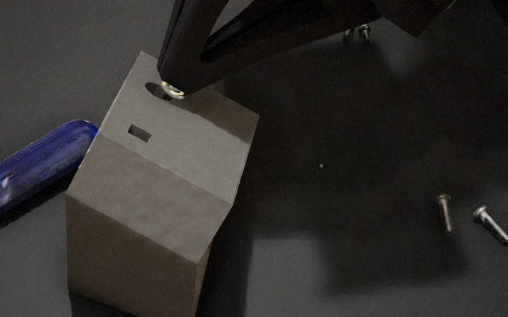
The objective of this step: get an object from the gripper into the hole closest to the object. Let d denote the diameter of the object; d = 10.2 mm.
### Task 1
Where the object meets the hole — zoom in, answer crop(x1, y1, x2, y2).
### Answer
crop(110, 50, 210, 150)
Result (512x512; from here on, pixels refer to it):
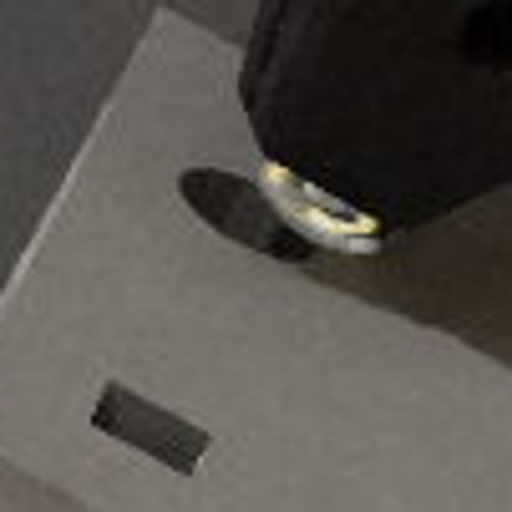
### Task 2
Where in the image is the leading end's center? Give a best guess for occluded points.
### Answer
x=315, y=221
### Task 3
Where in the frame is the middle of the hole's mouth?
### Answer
x=249, y=215
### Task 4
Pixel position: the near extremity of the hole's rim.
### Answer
x=234, y=241
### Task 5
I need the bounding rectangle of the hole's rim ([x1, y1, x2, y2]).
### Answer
[178, 168, 320, 262]
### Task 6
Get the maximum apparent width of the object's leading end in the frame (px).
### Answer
146 px
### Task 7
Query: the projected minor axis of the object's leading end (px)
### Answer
55 px
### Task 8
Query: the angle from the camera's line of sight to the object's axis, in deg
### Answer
68°
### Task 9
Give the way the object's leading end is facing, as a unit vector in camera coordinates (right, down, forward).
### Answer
[-0.47, 0.79, 0.39]
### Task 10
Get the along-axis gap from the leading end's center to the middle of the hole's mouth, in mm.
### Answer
2.4 mm
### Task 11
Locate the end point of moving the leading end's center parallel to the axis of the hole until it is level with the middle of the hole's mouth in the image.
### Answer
x=299, y=249
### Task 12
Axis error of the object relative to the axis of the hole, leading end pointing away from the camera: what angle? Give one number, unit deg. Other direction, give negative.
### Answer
0
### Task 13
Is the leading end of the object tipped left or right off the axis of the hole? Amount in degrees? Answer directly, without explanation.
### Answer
0°
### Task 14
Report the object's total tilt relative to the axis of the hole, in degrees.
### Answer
0°
